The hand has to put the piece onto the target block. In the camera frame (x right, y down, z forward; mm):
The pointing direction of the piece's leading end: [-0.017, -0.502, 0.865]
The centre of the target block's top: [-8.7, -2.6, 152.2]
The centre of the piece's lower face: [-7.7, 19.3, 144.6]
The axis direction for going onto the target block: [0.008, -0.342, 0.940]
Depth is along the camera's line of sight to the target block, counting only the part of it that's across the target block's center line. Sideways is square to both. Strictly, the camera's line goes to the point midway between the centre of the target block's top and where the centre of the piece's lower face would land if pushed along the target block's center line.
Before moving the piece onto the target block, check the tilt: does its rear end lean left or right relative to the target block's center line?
Right
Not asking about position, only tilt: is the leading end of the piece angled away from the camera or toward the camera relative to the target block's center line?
Toward
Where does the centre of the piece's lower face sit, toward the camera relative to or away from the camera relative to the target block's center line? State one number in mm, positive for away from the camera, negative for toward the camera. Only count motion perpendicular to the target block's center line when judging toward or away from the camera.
+17.6
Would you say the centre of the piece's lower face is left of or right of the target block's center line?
Right
